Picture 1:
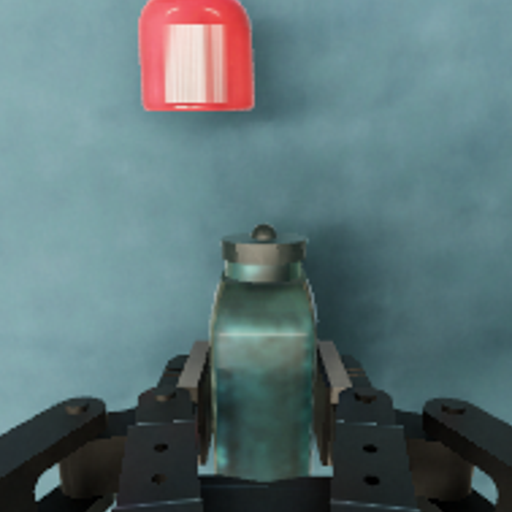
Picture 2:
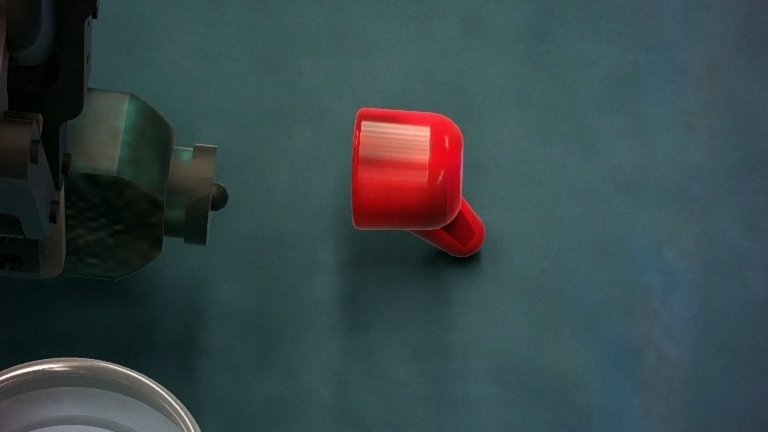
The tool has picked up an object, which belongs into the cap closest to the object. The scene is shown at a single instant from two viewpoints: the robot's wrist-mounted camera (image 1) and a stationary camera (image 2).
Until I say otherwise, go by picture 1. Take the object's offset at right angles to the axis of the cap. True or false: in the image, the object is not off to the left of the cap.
True

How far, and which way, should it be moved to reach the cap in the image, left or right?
16.1 mm left

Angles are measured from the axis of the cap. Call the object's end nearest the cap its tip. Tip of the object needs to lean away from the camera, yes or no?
No

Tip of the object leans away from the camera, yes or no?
Yes

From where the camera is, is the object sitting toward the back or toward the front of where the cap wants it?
front

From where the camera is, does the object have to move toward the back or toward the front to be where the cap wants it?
back

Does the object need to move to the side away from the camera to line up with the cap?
Yes
